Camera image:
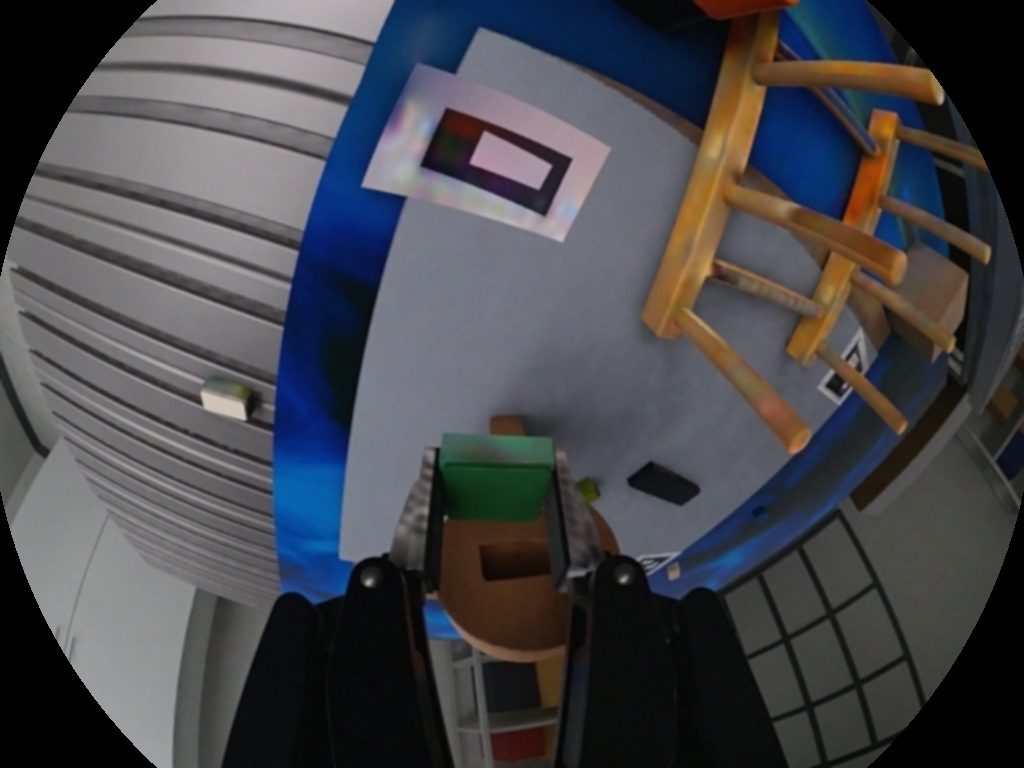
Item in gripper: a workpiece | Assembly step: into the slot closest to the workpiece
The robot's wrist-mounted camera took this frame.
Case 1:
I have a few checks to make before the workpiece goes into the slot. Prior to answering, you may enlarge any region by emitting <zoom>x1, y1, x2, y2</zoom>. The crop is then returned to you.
<zoom>370, 410, 620, 660</zoom>
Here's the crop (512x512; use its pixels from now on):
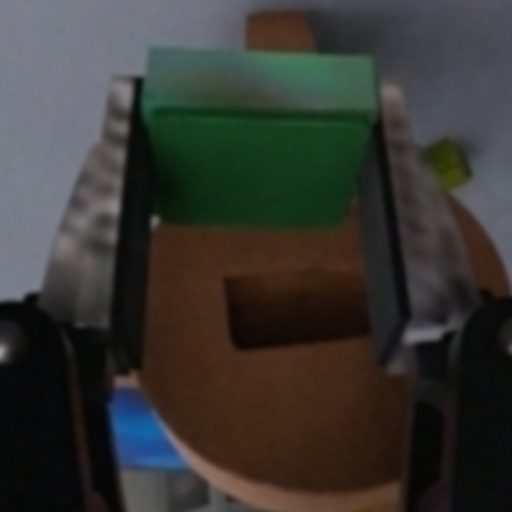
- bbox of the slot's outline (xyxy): [222, 256, 424, 351]
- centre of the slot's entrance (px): (322, 303)
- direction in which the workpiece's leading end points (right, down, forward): [-0.09, 0.77, 0.64]

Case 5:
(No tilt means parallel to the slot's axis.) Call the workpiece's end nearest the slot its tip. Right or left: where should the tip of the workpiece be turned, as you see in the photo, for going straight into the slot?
right

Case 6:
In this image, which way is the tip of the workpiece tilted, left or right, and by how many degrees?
Left, 4 degrees

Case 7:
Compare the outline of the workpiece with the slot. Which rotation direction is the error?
Clockwise

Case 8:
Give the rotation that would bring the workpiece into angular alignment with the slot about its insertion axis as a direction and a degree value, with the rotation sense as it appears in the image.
anticlockwise 6 deg
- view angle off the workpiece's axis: 30°
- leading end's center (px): (250, 202)

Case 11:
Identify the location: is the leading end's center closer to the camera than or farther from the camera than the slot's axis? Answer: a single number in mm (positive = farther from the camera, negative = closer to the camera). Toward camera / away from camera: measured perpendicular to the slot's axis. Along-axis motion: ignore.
+8.3

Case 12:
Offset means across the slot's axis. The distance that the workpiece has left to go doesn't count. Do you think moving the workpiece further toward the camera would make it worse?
No
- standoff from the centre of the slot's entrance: 23.5 mm

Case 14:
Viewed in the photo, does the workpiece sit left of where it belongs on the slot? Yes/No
Yes

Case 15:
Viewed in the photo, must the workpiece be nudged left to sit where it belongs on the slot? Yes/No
No

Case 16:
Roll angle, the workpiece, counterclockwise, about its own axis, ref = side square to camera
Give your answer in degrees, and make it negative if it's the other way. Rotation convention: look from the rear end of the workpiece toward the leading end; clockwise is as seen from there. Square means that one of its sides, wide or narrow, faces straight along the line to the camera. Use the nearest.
+4
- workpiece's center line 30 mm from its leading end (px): (261, 91)
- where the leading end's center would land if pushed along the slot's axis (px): (253, 263)
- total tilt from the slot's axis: 4°
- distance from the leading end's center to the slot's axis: 15.5 mm
